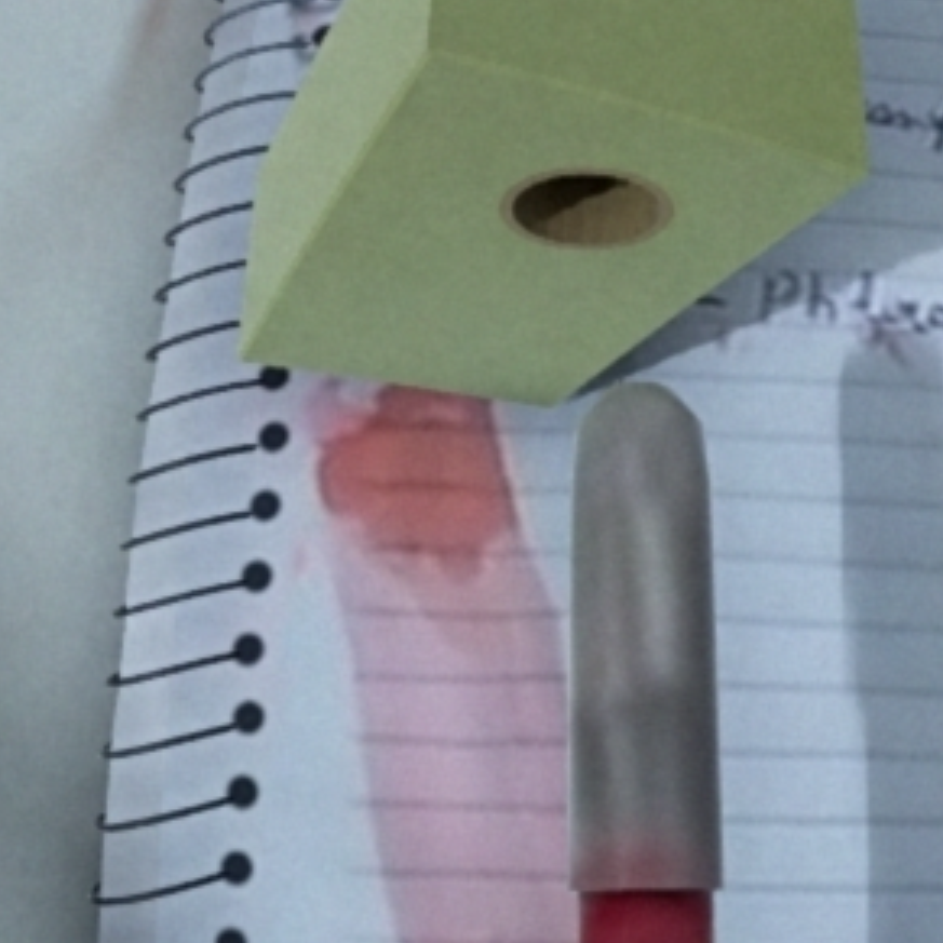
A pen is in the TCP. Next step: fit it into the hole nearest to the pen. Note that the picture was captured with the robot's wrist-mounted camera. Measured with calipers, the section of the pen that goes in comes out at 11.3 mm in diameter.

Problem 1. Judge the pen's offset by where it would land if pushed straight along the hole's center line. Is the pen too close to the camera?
No.
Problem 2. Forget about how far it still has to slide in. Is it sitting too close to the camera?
No
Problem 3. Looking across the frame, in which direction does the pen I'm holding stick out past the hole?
To the right.
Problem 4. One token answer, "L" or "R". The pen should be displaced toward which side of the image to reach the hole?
L
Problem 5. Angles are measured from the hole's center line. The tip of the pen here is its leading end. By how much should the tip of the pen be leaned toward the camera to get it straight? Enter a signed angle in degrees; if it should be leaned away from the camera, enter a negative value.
2.1°
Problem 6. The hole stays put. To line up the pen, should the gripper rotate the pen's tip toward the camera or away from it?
Rotate the tip 2.1° toward the camera.
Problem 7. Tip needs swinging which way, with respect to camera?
Toward the camera.
